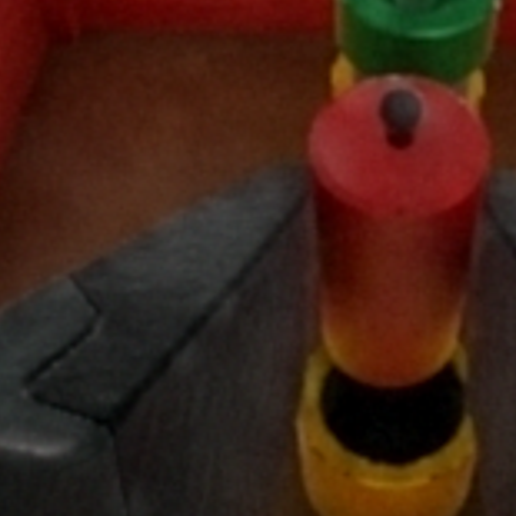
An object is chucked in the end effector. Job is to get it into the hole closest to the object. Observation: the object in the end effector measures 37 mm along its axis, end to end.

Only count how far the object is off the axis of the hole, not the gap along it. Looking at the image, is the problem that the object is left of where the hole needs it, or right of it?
It's left of it.

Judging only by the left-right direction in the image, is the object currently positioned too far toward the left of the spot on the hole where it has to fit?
Yes

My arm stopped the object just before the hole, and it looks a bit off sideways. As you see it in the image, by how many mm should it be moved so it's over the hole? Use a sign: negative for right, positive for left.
-0.8 mm

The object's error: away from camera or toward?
Away from the camera.

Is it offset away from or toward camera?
Away

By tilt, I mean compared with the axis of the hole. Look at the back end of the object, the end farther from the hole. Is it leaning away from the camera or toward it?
Toward it

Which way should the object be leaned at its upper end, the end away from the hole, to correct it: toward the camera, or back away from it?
Back away from it
